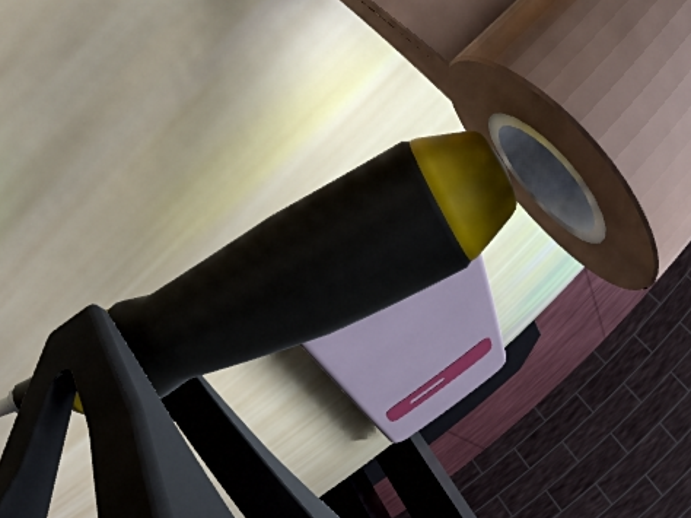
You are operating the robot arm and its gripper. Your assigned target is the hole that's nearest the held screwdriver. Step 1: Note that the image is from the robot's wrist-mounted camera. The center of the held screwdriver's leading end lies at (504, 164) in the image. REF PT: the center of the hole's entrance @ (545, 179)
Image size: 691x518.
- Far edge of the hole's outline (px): (530, 191)
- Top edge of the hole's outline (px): (499, 128)
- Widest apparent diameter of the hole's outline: 137 px
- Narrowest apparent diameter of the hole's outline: 42 px
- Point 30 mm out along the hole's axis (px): (418, 296)
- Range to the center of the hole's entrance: 10.5 cm
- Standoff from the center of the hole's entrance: 5.9 mm
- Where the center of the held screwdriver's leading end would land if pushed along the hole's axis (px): (529, 140)
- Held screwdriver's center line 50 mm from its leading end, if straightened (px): (268, 367)
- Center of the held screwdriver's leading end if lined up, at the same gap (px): (522, 202)
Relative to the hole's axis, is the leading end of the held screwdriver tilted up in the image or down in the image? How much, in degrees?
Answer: Down, 14.2 degrees
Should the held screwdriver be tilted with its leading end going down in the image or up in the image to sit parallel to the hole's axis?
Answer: Up
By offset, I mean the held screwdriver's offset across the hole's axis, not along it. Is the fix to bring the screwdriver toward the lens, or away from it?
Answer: Away from the lens, 7.7 mm.
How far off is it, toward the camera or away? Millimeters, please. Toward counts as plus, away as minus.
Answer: +7.7 mm
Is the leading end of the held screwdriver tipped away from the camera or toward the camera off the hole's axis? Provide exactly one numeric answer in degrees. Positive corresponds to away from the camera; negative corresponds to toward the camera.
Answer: -12.0
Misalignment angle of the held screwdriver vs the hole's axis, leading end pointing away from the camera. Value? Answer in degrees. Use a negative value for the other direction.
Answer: -12.0
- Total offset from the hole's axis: 10.1 mm
